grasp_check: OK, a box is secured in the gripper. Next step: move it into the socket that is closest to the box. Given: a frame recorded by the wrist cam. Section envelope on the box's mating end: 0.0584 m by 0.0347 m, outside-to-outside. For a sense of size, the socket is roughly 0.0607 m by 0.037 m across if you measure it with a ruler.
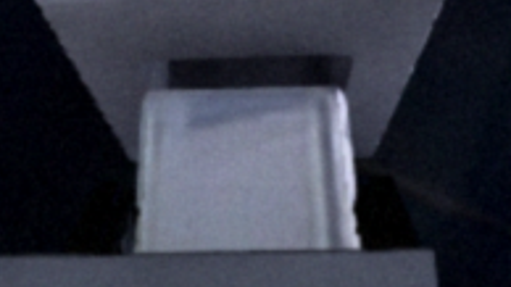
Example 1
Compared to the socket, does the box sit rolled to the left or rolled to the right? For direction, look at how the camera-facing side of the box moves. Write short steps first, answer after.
Across its leading end, its midline runs from (163, 153) to (336, 149)
Matched to the socket, that would run from (163, 152) to (336, 150)
So it's rolled about 2° to the left
So: Left

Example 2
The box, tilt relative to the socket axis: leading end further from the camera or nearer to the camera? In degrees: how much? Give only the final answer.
13 deg further

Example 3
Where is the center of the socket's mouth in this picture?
(248, 103)

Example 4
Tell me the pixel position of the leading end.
(249, 151)

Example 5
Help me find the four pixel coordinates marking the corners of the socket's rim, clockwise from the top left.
(136, 59), (355, 53), (333, 137), (168, 140)

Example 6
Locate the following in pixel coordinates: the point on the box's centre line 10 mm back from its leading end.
(251, 202)

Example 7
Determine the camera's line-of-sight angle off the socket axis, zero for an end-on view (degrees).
75

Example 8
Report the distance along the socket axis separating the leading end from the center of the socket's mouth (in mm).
9.8

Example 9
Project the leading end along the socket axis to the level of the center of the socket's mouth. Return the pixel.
(247, 100)

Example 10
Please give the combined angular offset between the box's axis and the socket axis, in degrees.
13
